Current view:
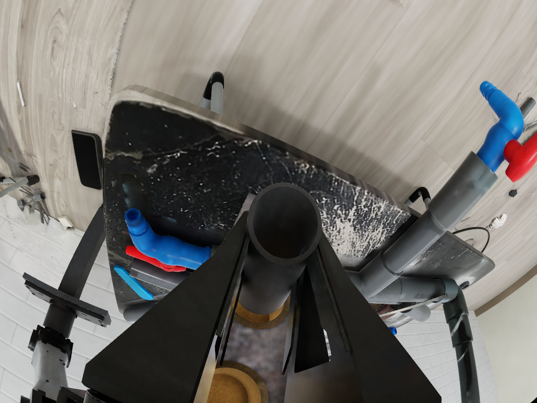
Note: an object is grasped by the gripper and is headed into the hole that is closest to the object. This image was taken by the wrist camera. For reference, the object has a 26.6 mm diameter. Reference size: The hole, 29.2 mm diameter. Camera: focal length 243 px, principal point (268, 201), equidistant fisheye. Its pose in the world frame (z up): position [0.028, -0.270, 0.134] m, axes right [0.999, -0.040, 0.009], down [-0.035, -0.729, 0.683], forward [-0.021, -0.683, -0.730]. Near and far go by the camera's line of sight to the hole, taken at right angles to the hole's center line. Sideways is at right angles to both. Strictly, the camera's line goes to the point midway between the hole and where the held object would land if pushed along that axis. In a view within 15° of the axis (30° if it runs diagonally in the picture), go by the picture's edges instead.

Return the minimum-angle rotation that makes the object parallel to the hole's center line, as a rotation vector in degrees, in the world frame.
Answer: [1, 0, -4]

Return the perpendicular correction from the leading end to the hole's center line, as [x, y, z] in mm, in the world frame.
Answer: [-0.8, 0.2, 1.6]

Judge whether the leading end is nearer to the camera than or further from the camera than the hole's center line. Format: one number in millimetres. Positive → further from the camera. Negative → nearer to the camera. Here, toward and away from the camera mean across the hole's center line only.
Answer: 1.8

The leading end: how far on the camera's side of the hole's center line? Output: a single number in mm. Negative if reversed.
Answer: -1.8

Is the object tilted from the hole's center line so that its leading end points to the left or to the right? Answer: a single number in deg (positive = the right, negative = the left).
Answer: 3.8

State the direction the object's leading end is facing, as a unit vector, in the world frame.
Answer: [-0.23, -0.97, 0.02]

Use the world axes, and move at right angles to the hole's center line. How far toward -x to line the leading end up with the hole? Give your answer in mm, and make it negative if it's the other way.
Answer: 0.8

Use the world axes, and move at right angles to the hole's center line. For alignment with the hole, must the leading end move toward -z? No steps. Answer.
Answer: No
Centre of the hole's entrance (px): (257, 296)
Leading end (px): (260, 291)
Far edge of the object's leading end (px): (271, 272)
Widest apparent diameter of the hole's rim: 56 px
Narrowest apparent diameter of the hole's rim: 49 px
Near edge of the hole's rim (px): (245, 319)
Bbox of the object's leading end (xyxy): [234, 269, 286, 314]
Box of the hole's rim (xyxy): [229, 272, 284, 322]
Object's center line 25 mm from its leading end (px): (270, 265)
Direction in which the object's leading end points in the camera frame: [-0.19, 0.73, 0.66]
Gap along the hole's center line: 3.9 mm
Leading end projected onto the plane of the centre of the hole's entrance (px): (259, 294)
